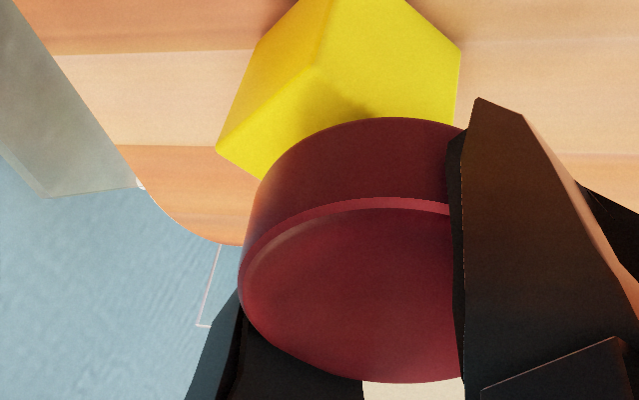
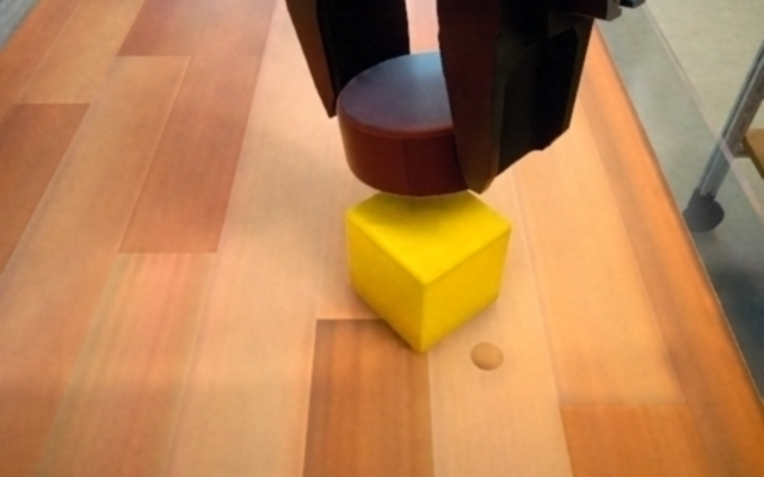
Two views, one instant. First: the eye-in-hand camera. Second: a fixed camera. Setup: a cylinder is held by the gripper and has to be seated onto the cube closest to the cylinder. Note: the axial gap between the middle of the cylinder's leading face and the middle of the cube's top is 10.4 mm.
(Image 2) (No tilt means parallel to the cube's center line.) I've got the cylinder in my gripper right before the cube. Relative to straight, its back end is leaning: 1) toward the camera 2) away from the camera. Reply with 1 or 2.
2
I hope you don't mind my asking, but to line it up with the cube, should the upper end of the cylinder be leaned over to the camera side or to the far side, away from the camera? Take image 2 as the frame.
Camera side
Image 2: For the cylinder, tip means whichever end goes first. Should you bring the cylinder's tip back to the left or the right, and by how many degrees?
The left, 8.2°
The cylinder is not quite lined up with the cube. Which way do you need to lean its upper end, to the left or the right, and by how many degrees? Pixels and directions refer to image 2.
To the right, 8.2°
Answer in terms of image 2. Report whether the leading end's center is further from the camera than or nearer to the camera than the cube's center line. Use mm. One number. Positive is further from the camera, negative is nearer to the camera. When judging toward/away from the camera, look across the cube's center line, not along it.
12.6
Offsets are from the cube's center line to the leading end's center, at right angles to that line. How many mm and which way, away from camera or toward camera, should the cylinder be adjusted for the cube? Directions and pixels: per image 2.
12.6 mm toward the camera.
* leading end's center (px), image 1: (391, 221)
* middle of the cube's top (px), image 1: (324, 161)
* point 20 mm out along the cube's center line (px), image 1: (297, 264)
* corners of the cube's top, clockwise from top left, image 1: (210, 151), (310, 66), (450, 171), (335, 229)
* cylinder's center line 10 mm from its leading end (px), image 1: (390, 273)
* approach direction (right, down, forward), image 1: [0.21, -0.80, 0.56]
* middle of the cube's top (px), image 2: (427, 216)
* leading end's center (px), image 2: (433, 149)
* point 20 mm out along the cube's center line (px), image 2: (431, 151)
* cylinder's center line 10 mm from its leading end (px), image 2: (429, 112)
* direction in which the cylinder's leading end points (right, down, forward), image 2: [0.14, 0.77, 0.62]
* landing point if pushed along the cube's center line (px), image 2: (431, 181)
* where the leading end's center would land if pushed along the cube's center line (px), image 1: (400, 168)
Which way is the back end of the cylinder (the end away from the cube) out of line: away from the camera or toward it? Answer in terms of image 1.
Toward it
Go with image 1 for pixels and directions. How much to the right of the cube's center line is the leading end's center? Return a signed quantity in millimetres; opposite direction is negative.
12.4
